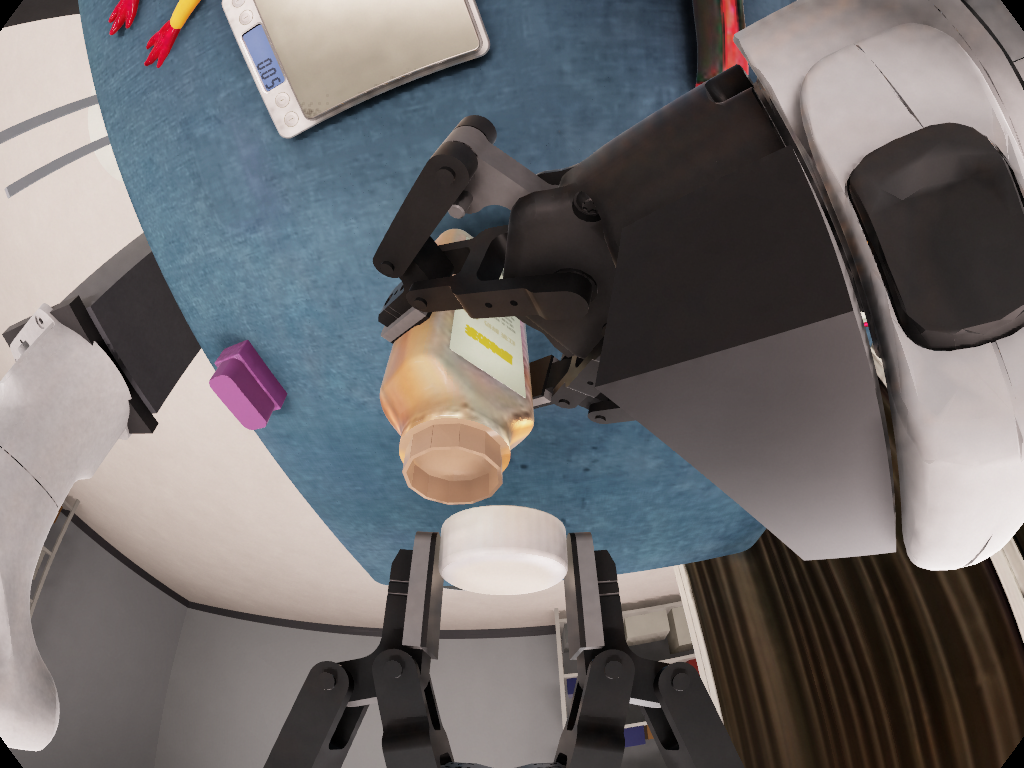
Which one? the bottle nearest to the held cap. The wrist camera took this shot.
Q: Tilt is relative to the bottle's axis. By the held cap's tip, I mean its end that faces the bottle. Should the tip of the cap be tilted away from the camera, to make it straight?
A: Yes

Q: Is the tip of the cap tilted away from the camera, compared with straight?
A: No

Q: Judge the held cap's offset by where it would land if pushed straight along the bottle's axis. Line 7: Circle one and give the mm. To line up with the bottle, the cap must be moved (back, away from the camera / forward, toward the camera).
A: Forward, toward the camera, 2.2 mm

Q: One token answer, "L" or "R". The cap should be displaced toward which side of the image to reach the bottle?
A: L

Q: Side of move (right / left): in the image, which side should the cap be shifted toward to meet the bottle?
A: Left
